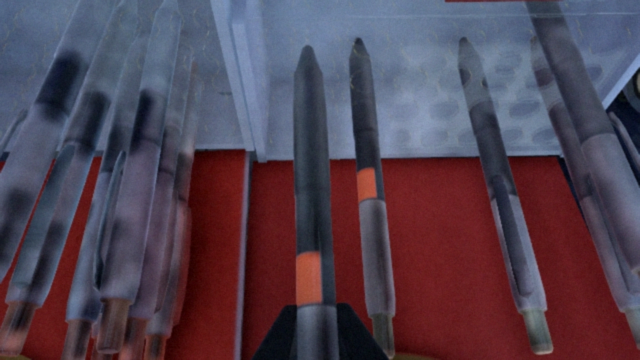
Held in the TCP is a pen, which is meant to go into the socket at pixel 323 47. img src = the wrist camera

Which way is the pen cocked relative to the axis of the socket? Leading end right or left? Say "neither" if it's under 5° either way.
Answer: neither
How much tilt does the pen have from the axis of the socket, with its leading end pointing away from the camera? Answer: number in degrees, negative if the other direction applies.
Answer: -5
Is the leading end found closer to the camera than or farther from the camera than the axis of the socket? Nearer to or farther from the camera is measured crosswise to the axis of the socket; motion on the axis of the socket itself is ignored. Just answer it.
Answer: closer
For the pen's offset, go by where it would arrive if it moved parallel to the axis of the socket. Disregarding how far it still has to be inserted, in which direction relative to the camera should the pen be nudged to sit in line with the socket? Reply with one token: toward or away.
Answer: away
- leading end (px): (307, 47)
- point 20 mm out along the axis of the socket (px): (325, 86)
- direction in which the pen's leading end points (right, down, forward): [-0.04, -0.87, 0.49]
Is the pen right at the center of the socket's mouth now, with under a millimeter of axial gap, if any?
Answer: no
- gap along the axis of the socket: 3.4 mm
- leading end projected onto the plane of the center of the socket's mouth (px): (307, 41)
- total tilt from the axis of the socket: 5°
